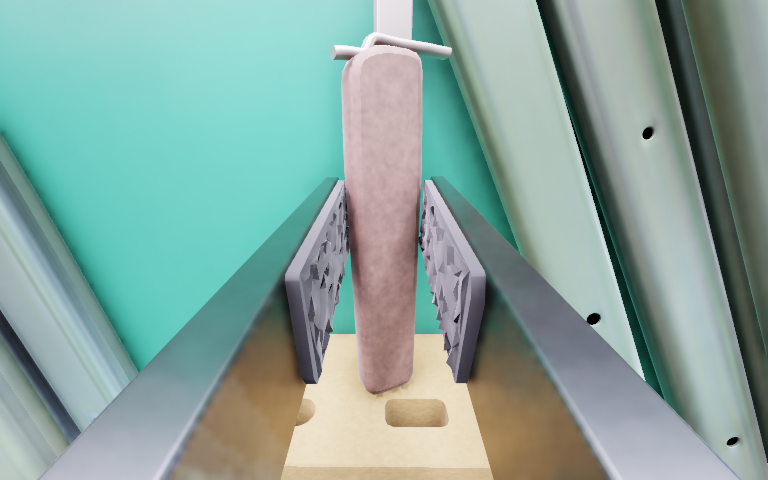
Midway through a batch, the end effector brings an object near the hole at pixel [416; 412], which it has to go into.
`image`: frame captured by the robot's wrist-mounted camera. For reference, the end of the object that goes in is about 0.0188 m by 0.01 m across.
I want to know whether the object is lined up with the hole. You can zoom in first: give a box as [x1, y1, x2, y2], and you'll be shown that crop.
[210, 170, 500, 460]
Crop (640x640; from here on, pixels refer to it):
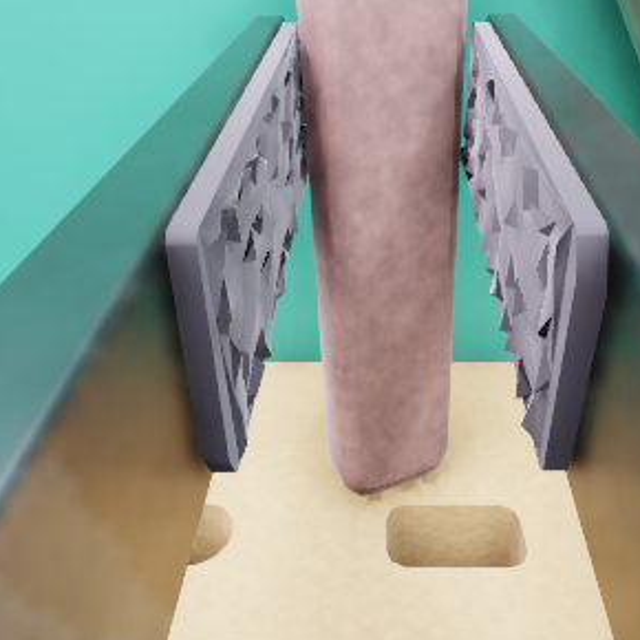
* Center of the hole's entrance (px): (454, 534)
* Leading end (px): (388, 470)
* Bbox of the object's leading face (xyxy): [333, 438, 445, 507]
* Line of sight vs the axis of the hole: 45 deg
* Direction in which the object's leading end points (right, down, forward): [0.01, 0.97, 0.25]
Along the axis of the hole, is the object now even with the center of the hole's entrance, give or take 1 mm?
Yes
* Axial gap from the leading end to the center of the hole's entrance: 0.3 mm
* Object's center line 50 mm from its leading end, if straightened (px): (386, 170)
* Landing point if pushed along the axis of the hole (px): (388, 472)
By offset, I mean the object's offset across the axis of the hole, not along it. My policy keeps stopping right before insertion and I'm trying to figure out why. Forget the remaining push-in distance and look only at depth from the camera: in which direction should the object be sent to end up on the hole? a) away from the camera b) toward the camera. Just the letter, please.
b
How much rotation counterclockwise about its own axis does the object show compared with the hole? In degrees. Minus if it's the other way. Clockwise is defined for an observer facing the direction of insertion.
+26
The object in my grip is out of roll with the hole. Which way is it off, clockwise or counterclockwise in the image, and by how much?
Counterclockwise, by 26°.
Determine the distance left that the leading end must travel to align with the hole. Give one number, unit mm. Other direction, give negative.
-10.0
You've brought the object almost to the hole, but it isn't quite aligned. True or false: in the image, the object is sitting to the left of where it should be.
True
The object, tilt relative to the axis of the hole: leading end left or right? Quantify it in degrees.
0 deg
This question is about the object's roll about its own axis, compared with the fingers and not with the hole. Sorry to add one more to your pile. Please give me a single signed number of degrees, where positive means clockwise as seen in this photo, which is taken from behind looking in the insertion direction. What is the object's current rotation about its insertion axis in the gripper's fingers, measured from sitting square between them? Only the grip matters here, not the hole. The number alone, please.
-25
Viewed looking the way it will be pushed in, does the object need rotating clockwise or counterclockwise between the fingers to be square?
clockwise
